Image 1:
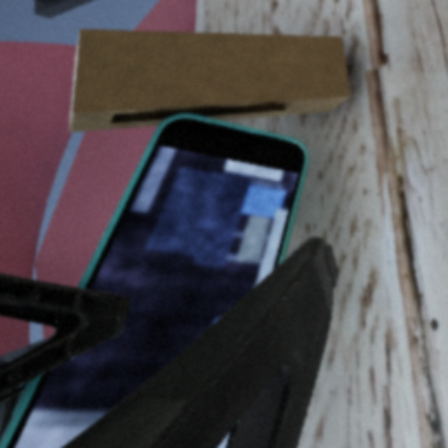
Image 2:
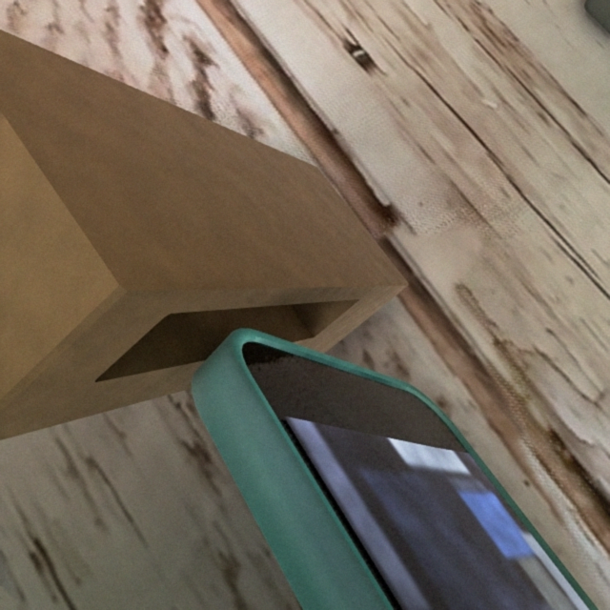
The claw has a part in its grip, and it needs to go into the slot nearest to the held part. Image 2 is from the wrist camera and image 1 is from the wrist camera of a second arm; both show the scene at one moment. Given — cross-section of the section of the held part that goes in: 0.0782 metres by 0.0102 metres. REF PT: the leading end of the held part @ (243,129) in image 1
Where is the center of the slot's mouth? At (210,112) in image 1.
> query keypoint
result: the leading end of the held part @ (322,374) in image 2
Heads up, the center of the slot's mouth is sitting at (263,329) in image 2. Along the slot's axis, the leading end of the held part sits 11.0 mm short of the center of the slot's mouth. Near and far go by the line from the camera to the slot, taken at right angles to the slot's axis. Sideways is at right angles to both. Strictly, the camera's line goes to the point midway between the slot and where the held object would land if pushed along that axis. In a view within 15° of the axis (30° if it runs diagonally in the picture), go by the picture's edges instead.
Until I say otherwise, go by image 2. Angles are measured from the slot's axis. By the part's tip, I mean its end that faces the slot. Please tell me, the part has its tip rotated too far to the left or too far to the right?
Too far to the right.
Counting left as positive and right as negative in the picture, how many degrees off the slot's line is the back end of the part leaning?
2°
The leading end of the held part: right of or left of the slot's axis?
Right
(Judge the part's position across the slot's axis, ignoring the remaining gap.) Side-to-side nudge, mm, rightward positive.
-4.0 mm
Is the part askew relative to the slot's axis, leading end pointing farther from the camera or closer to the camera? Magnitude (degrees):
Farther, 22°
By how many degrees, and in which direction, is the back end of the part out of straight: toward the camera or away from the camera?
22°, toward the camera
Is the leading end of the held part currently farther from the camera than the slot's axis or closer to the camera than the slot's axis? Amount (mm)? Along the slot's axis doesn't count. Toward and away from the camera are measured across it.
Farther, 15.9 mm
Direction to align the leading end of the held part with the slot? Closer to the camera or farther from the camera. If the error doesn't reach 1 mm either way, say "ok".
Closer
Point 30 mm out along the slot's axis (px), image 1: (211,166)
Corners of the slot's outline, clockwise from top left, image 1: (114,114), (293,102), (285,110), (110,123)
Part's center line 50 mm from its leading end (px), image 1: (210,220)
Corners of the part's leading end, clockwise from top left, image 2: (234,320), (412,382), (382,411), (195,362)
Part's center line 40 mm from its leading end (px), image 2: (440,548)
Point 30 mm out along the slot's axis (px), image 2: (363,468)
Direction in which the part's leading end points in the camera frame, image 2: [-0.48, -0.68, 0.56]
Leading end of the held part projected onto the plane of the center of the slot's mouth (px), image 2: (290,330)
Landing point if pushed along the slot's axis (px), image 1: (242,110)
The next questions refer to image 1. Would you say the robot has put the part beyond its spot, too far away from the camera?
Yes
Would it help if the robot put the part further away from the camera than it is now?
No
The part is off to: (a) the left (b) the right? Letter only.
b
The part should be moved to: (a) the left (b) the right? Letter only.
a
